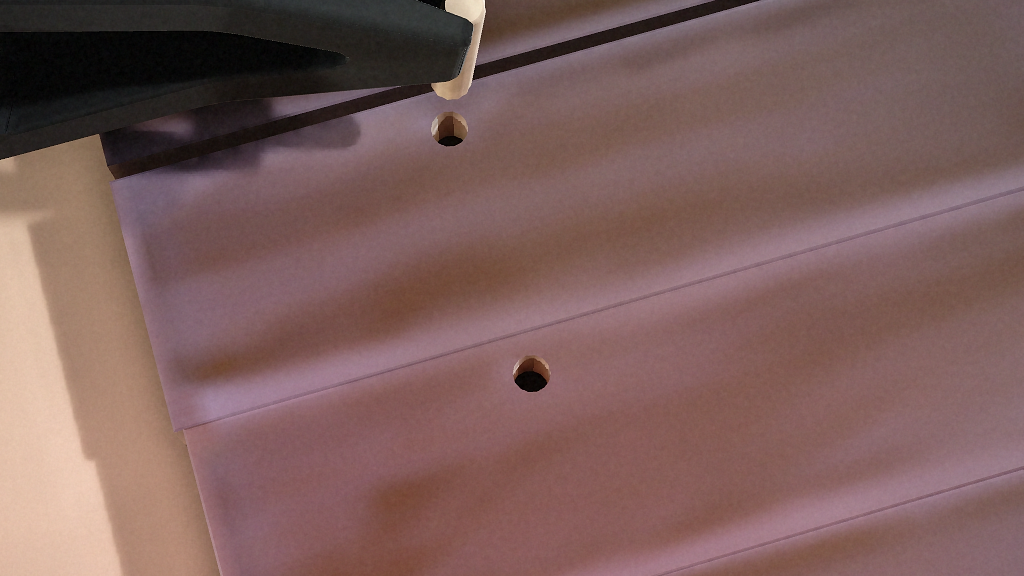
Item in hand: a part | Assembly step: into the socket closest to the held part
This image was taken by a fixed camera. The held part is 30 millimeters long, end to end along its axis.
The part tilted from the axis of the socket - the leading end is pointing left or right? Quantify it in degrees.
left, 4°
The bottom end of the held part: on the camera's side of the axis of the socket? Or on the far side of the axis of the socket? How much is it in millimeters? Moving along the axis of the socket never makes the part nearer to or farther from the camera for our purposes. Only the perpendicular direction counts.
0 mm
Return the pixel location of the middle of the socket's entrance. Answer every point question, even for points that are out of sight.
(449, 129)
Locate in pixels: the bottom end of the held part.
(450, 82)
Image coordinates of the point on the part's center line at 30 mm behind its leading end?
(463, 5)
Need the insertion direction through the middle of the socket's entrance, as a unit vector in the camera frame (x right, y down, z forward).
[-0.01, 0.22, 0.97]
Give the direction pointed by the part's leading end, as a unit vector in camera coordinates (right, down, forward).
[-0.08, 0.23, 0.97]
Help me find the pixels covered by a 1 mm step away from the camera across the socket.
6.5
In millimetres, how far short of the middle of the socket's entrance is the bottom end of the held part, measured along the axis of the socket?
22 mm
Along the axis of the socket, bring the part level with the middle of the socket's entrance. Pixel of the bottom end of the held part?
(453, 128)
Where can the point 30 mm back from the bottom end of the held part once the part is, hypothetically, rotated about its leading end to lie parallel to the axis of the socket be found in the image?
(446, 6)
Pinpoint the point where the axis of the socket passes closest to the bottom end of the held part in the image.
(446, 82)
